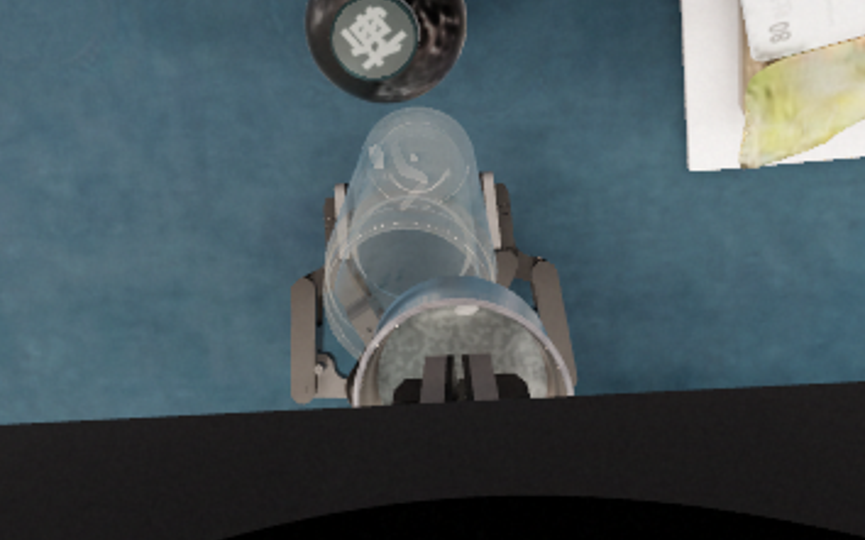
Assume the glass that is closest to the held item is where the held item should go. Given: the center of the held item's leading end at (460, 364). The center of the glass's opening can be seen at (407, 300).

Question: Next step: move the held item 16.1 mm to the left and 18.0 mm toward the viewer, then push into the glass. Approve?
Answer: No. That move goes the wrong way. Tilt the held item's back end 6° away from the viewer, pivoting on its leading end. Move the held item 16.1 mm to the left and 18.0 mm away from the viewer. Then push it straight in.
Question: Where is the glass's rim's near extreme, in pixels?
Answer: (408, 228)
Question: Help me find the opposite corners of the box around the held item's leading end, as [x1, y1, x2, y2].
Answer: [369, 274, 554, 451]
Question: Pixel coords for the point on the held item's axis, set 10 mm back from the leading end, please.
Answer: (461, 382)
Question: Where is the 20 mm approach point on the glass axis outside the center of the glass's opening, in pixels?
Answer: (405, 328)
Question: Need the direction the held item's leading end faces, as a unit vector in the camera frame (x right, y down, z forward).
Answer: [0.11, -0.09, 0.99]
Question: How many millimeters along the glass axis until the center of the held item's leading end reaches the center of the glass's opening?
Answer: 70.6 mm
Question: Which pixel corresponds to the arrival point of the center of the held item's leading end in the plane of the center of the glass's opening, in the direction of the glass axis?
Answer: (453, 255)
